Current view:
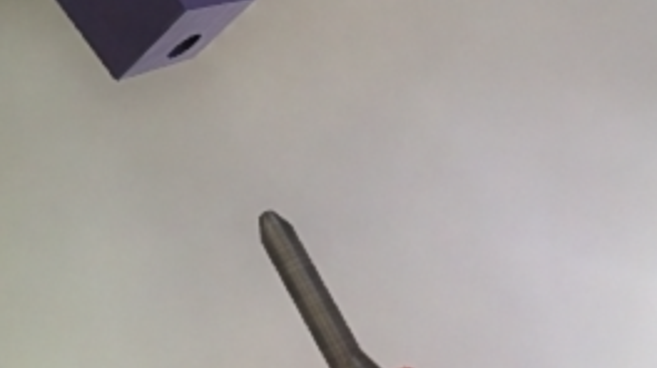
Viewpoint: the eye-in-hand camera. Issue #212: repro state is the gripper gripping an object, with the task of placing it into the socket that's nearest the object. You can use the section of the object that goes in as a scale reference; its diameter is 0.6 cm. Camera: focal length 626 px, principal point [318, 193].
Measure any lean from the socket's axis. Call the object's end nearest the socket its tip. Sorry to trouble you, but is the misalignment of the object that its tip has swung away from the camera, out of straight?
Yes
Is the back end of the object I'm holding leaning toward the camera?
Yes.
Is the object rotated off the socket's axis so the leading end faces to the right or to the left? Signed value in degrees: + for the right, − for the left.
+7
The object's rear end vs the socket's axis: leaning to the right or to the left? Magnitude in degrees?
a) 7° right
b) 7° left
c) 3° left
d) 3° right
b
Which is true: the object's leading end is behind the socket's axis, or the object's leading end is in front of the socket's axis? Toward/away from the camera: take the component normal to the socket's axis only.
In front
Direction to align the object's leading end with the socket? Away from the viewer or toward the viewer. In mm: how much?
Away, 5 mm
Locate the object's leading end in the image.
[265, 213]
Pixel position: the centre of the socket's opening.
[184, 46]
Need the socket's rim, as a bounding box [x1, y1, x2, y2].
[167, 33, 200, 58]
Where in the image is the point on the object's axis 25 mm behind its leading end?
[337, 345]
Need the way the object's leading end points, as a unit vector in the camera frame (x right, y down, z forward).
[-0.49, -0.84, 0.23]
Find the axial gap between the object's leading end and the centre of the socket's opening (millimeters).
32 mm
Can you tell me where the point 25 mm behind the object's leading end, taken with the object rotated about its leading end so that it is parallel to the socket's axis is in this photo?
[350, 329]
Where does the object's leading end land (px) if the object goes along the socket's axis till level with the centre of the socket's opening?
[152, 59]
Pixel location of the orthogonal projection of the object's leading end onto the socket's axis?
[290, 193]
